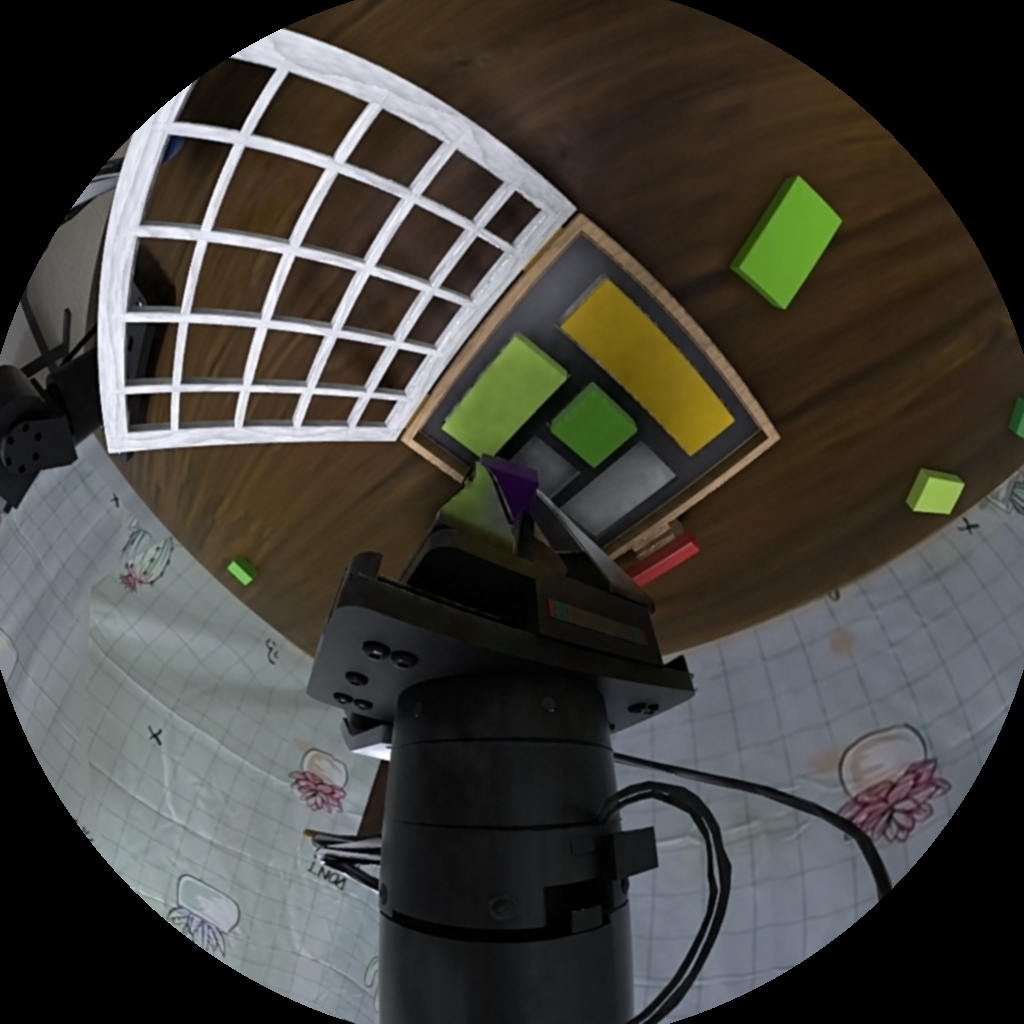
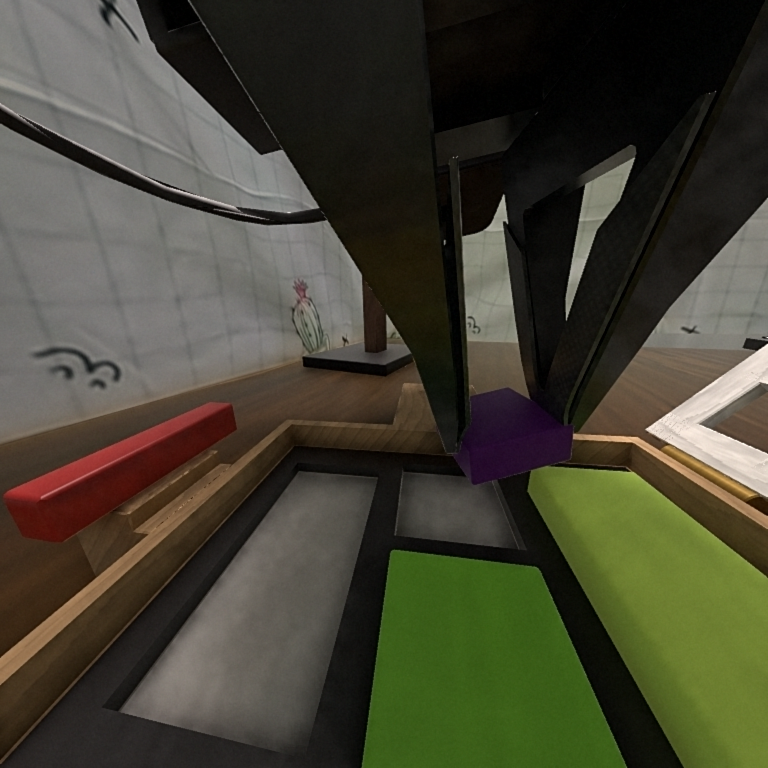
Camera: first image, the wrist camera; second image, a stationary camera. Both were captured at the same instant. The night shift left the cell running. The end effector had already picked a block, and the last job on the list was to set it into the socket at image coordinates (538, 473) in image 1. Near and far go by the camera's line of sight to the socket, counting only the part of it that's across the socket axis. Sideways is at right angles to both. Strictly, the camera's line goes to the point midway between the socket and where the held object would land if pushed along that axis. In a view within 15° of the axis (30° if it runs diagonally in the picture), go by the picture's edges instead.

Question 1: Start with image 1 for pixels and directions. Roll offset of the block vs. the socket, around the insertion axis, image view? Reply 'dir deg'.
ccw 16.5
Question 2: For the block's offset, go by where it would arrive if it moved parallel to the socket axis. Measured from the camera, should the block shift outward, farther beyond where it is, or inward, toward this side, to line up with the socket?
Inward
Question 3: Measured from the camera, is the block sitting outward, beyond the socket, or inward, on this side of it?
Outward
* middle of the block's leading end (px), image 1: [500, 483]
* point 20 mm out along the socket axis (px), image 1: [533, 496]
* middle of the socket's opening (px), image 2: [451, 497]
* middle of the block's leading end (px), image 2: [494, 444]
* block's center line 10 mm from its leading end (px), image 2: [493, 415]
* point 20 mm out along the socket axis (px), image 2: [456, 433]
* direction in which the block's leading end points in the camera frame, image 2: [0.18, 0.92, 0.35]
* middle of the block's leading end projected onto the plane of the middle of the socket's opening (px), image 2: [490, 477]
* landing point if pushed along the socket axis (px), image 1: [504, 470]
